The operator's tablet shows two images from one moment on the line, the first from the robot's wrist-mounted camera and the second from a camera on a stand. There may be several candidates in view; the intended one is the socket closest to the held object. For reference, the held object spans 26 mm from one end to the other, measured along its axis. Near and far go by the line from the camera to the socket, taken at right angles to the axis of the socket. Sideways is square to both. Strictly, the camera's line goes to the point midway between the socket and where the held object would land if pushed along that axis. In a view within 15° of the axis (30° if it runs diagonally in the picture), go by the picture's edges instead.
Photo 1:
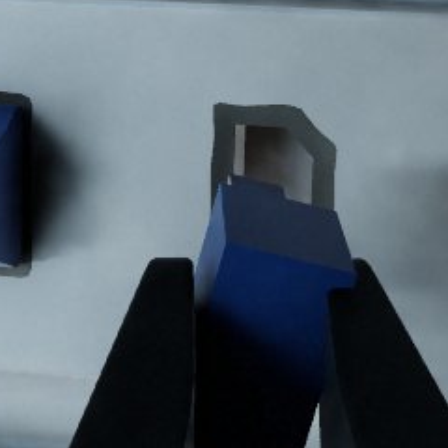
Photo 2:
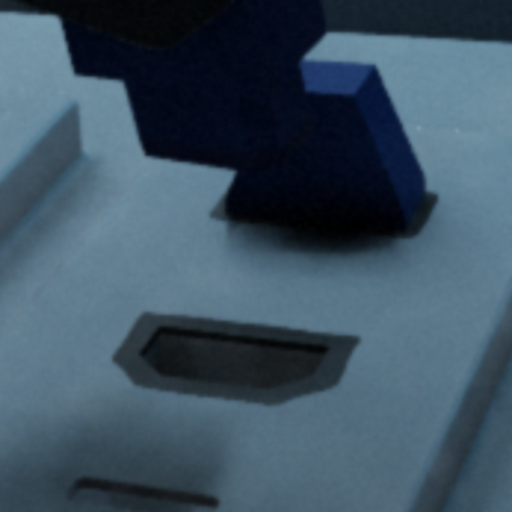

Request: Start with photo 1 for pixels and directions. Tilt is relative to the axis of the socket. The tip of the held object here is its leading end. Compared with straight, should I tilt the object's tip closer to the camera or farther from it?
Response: Farther from the camera.
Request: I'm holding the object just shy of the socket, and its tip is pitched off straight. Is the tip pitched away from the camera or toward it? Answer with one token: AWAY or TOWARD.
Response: TOWARD
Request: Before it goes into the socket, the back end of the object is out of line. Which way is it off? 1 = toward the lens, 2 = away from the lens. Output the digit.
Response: 2
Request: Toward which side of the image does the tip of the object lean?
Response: Left
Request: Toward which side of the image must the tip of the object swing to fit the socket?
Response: Right
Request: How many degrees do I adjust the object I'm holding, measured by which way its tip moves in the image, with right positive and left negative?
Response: 11°
